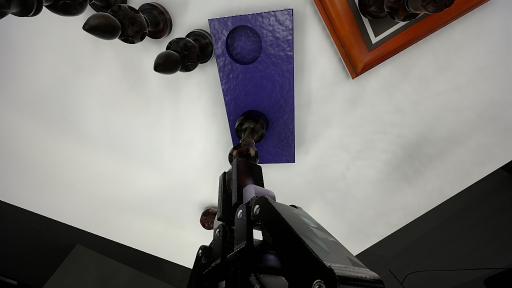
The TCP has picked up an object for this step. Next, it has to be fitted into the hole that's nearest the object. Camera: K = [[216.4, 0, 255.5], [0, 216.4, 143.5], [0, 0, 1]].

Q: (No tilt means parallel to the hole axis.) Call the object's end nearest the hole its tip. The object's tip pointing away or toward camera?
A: toward

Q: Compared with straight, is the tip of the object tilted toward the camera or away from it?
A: The tip is tilted 5° toward the camera.

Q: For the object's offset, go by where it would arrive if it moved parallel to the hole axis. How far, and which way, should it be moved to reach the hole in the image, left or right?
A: 1.9 mm right
